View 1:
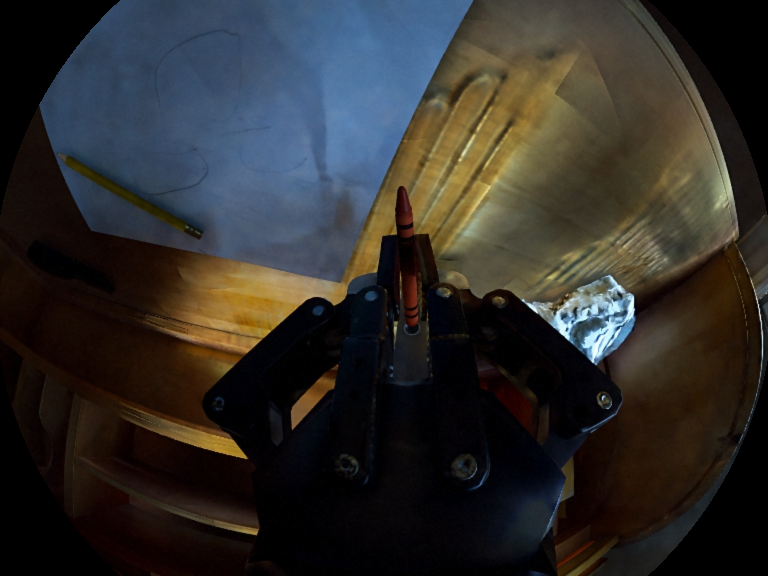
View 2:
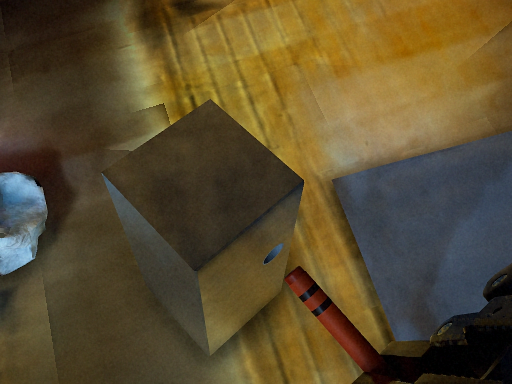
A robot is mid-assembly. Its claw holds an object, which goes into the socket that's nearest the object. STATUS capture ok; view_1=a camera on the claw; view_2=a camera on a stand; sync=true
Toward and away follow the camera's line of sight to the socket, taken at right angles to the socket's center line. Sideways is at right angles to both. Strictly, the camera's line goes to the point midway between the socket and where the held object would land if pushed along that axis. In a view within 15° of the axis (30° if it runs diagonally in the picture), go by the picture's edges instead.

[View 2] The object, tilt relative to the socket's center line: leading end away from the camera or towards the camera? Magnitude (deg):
15° towards
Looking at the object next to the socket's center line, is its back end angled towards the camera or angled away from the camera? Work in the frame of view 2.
Away
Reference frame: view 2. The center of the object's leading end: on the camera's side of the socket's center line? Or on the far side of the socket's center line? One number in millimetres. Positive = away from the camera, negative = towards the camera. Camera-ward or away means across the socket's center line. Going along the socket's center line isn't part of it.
-0.3
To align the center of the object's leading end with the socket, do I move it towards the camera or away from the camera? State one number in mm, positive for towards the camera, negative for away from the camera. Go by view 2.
-0.3
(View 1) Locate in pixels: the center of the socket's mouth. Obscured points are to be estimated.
[412, 327]
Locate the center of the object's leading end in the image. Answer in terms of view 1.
[411, 322]
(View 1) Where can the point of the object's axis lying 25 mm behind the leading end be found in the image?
[409, 292]
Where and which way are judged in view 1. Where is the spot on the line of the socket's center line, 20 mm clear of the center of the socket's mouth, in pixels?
[410, 313]
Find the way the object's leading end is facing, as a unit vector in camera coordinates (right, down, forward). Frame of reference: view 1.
[0.11, 0.74, 0.66]
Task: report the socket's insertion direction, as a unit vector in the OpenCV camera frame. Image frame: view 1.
[0.14, 0.53, 0.83]
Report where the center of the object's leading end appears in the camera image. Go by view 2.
[291, 271]
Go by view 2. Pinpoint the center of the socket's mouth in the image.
[273, 254]
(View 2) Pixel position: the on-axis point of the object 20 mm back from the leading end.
[330, 316]
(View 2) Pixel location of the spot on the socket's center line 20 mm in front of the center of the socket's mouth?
[314, 293]
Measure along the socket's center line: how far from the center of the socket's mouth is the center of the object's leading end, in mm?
9.1 mm
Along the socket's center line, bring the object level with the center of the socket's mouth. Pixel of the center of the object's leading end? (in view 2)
[272, 254]
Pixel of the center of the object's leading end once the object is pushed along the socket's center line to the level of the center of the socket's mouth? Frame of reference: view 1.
[412, 328]
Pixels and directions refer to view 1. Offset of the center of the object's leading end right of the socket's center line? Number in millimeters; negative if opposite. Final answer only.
0.2
